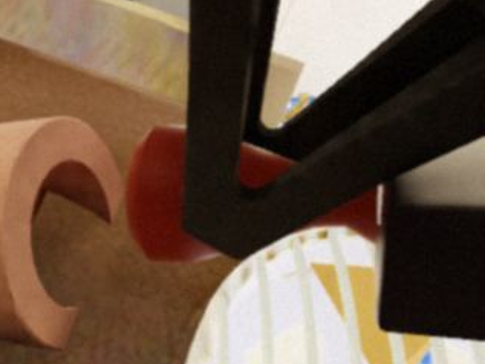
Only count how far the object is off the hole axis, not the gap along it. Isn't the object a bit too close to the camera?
No

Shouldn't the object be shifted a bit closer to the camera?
Yes

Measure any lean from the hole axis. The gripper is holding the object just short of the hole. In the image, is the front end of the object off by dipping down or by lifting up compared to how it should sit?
up

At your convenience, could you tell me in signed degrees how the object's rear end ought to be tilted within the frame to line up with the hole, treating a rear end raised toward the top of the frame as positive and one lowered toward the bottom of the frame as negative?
+3°

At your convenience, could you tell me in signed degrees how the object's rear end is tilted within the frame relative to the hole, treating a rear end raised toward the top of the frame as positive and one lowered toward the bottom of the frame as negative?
-3°

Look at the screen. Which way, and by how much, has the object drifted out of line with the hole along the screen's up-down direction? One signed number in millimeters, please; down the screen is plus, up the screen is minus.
-9 mm

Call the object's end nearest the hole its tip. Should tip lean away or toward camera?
away
